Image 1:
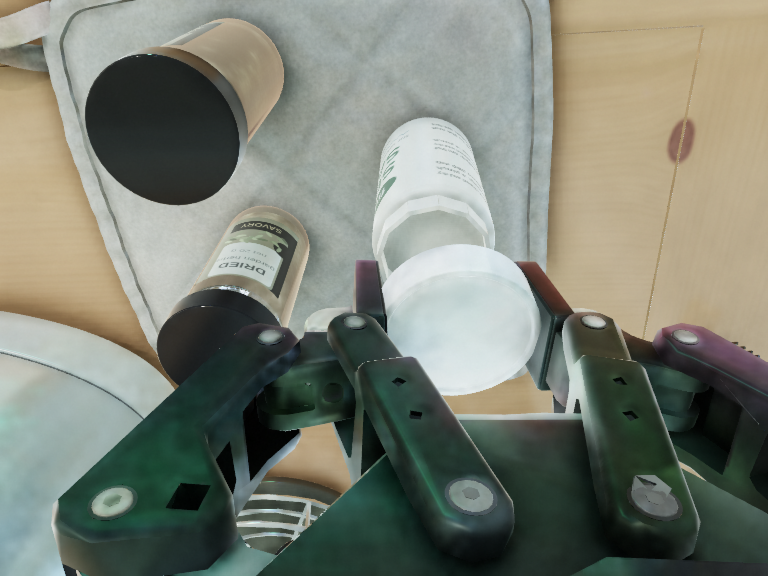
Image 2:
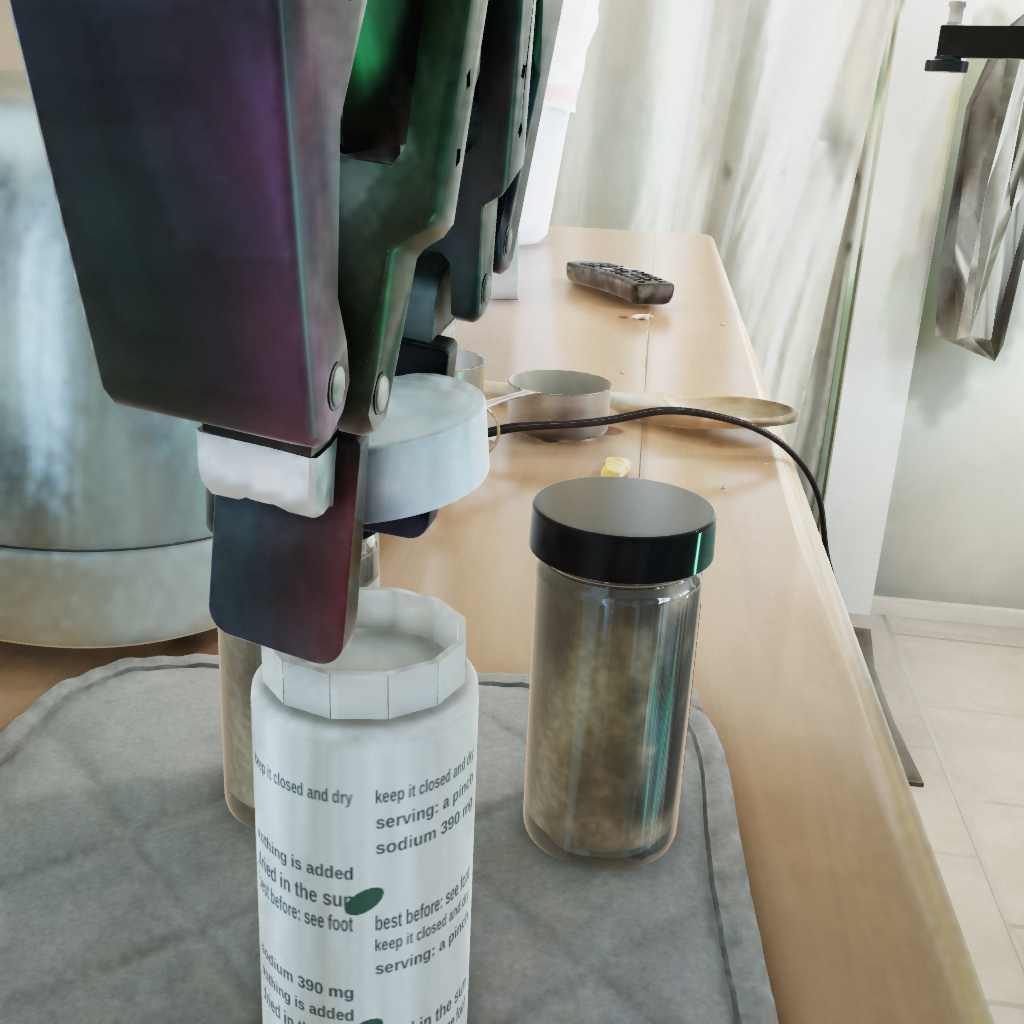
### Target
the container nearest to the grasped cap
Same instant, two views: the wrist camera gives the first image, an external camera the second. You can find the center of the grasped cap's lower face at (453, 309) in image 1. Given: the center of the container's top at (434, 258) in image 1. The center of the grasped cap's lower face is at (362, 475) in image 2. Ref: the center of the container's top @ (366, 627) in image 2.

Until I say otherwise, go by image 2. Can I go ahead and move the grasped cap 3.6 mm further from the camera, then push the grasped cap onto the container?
Not yet. Swing the grasped cap's back end 5° to the right and 2° further from the camera, pivoting on its leading end. Then make that move, and slide it straight on.
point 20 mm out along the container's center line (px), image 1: (437, 292)
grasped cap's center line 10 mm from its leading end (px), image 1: (458, 333)
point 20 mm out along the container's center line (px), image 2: (366, 520)
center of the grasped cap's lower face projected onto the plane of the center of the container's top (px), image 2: (363, 636)
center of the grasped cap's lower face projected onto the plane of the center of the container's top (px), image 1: (445, 257)
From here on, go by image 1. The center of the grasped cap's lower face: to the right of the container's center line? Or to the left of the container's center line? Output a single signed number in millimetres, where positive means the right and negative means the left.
3.6
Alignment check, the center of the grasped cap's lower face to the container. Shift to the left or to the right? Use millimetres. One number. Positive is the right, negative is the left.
-3.6
